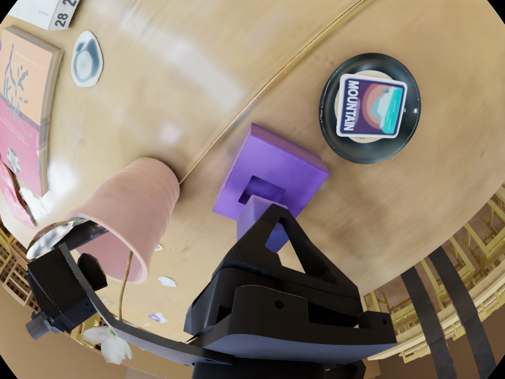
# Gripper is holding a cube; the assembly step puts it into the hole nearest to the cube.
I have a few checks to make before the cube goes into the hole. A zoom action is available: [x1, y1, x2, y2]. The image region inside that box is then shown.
[210, 160, 310, 260]
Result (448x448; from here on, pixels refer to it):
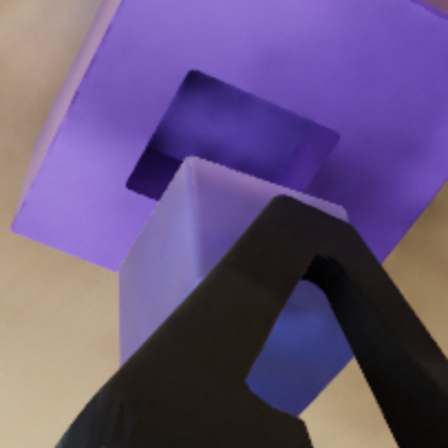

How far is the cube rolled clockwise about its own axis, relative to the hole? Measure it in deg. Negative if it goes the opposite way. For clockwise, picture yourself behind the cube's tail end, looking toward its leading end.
0

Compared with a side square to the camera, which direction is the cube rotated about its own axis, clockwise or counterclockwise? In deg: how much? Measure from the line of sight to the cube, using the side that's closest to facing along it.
clockwise, 34°

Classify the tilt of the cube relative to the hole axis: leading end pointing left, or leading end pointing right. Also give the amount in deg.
left, 5°

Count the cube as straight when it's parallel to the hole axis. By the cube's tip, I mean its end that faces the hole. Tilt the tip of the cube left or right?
Right

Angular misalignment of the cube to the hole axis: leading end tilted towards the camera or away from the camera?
towards

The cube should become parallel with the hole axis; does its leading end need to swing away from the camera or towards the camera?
away

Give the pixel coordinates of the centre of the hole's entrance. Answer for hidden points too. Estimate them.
(231, 161)

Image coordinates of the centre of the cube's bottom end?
(229, 237)

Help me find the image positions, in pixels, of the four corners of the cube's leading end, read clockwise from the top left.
(187, 150), (347, 205), (265, 310), (115, 267)

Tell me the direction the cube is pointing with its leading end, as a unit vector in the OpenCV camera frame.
[-0.07, -0.61, 0.79]

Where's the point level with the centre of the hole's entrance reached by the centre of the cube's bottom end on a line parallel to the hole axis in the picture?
(229, 162)
